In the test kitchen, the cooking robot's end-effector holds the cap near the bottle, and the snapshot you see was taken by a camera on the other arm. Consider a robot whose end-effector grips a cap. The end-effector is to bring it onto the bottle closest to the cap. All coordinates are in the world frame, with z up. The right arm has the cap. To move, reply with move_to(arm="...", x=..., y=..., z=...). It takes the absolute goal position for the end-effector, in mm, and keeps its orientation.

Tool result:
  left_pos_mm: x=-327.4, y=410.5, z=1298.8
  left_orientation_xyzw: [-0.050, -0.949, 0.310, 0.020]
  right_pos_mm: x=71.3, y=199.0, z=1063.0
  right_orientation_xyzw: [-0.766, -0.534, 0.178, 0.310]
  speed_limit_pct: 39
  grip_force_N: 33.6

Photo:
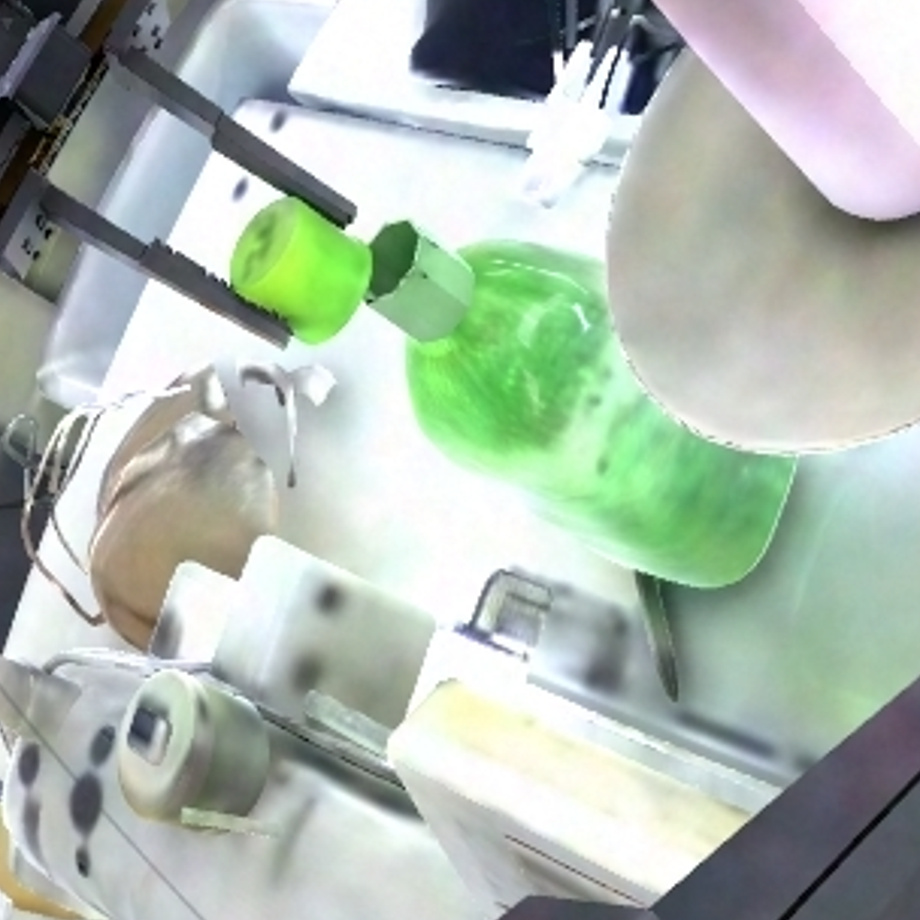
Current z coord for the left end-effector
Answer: 1298.8 mm
